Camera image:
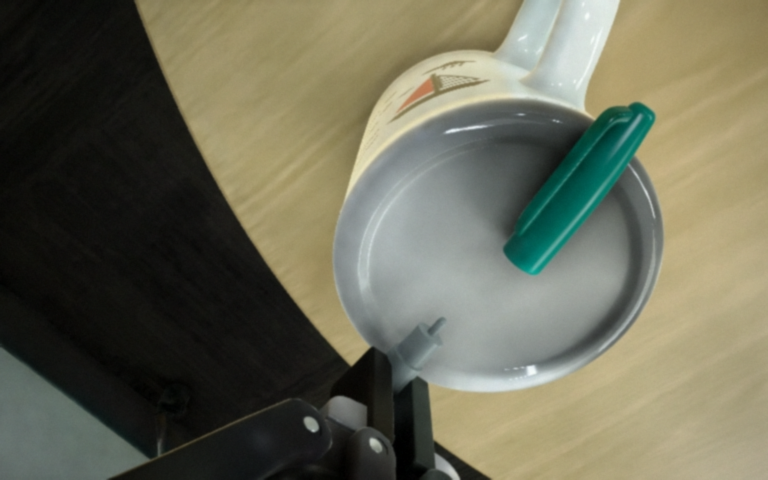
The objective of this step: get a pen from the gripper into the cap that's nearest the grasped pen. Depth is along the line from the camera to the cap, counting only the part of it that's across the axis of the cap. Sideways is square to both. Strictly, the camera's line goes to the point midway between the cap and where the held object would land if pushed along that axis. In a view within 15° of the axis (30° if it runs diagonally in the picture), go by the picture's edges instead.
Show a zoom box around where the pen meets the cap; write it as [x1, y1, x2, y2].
[350, 190, 590, 430]
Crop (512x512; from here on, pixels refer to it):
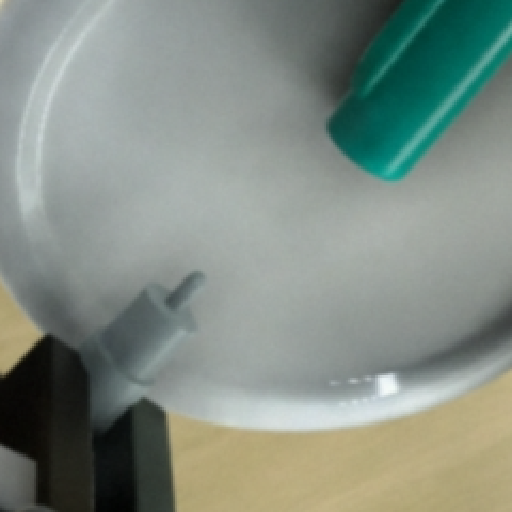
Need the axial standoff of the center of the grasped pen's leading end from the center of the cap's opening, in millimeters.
26.6 mm
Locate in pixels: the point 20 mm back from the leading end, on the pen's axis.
[110, 372]
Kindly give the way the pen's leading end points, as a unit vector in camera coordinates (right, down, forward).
[0.63, -0.73, -0.26]
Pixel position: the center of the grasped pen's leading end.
[203, 273]
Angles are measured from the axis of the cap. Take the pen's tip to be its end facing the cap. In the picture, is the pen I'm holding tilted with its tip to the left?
No
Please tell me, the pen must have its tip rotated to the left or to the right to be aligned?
To the left.
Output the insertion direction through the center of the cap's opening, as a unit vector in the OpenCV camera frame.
[0.51, -0.75, -0.42]
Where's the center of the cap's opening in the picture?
[363, 150]
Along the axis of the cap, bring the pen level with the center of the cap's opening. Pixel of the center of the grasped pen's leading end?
[318, 129]
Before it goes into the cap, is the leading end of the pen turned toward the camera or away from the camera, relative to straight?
away
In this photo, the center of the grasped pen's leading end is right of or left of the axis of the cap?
left
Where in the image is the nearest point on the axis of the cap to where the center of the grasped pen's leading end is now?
[247, 290]
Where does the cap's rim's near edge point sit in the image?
[355, 161]
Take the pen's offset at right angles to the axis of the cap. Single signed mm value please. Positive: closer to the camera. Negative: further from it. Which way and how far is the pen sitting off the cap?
4.5
